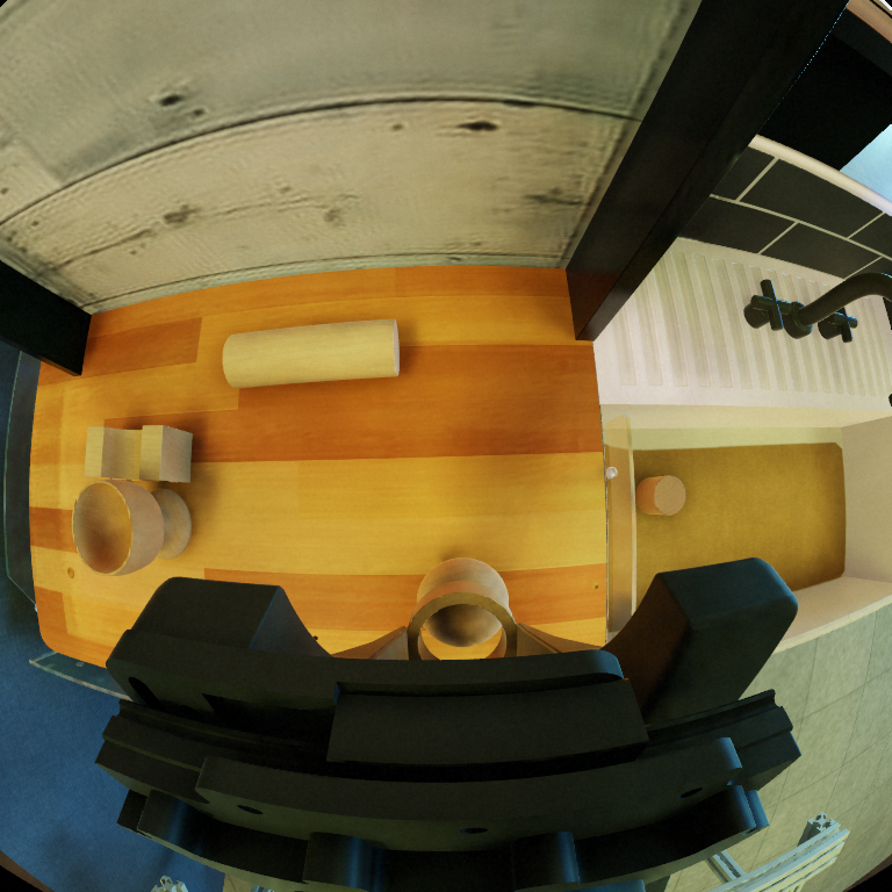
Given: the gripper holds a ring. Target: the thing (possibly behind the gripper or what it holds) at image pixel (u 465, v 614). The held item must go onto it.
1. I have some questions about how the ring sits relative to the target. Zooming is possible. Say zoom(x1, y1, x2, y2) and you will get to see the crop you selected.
zoom(380, 580, 540, 740)
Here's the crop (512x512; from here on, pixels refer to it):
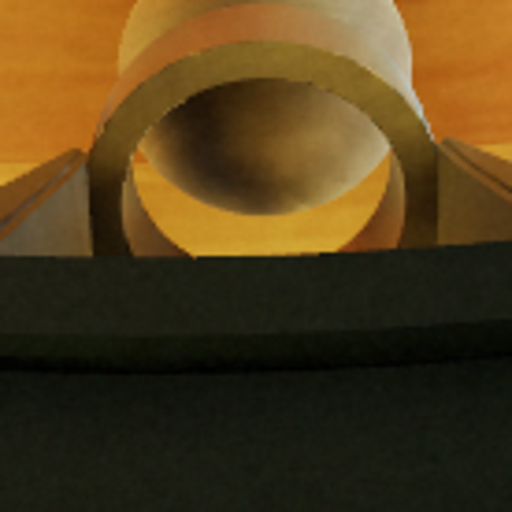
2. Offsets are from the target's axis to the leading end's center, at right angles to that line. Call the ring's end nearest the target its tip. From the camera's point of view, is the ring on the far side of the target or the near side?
The far side
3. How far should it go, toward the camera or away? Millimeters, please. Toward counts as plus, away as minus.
+5.1 mm
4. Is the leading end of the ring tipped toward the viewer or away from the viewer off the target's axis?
toward
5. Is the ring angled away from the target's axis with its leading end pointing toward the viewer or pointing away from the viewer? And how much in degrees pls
toward, 3.9 degrees
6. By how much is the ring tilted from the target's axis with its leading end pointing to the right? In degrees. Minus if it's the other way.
2.5
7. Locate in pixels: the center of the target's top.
x=272, y=111
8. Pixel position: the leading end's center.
x=261, y=159
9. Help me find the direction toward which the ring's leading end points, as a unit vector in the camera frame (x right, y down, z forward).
[0.02, 0.04, 1.00]
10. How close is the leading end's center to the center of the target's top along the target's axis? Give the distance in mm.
3.2 mm
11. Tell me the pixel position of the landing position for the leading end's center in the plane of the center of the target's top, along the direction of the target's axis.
x=260, y=151
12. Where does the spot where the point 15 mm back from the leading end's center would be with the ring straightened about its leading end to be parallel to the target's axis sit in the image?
x=268, y=198
